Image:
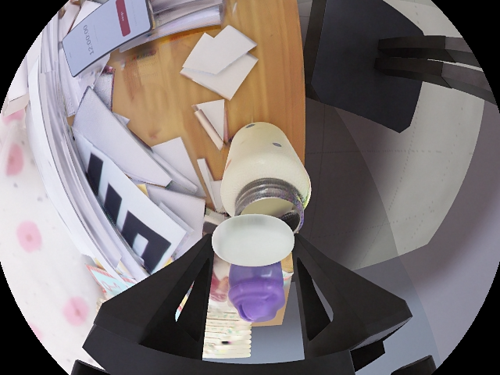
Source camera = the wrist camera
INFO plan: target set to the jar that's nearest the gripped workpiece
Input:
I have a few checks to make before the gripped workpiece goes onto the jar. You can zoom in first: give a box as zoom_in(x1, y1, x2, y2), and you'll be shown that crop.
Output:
zoom_in(180, 150, 350, 320)
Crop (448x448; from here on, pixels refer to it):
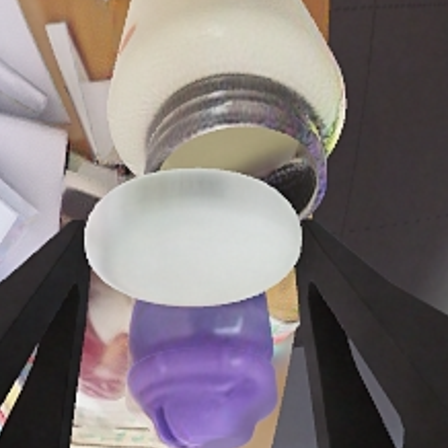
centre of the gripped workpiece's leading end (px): (192, 220)
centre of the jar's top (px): (238, 192)
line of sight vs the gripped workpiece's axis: 59°
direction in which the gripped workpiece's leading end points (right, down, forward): [0.00, -0.70, 0.72]
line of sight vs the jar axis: 46°
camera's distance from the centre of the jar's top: 12.3 cm
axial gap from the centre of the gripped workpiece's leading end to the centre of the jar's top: 9.6 mm
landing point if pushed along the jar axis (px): (192, 192)
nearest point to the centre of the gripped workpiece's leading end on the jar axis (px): (241, 219)
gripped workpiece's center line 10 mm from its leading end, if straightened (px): (193, 252)
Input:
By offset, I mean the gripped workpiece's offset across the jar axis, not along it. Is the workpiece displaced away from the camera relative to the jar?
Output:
No
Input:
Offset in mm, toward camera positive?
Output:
1.3 mm
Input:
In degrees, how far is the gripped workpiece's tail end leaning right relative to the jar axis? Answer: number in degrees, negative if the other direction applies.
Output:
-1
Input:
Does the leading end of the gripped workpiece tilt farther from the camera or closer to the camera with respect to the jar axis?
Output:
closer
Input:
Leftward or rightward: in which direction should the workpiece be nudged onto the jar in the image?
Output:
Rightward
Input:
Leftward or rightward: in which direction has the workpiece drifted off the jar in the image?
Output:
Leftward
